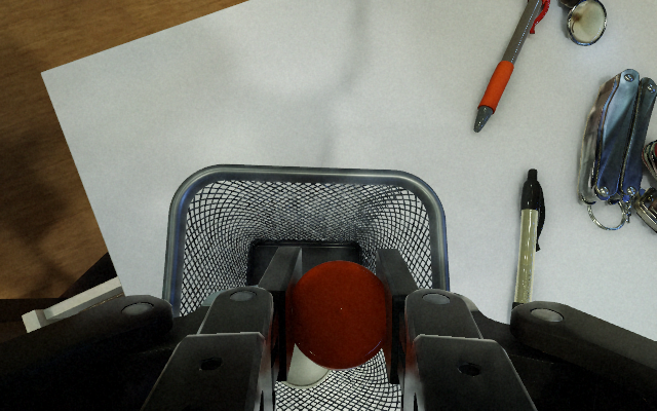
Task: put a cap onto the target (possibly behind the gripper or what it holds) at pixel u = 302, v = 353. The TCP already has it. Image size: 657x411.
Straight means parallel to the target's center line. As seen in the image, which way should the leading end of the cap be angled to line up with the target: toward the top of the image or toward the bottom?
top

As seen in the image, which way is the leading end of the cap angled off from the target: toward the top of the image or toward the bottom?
bottom

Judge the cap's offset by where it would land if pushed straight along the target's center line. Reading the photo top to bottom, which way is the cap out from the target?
Toward the top

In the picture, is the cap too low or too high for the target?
It's too high in the picture.

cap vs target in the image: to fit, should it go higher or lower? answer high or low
low

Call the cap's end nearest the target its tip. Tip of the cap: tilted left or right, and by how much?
Right by 5°

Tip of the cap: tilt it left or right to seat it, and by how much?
Left by 5°

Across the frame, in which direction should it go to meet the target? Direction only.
left

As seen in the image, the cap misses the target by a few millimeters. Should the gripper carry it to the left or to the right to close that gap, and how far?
To the left, 10.6 mm

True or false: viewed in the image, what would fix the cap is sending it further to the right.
False
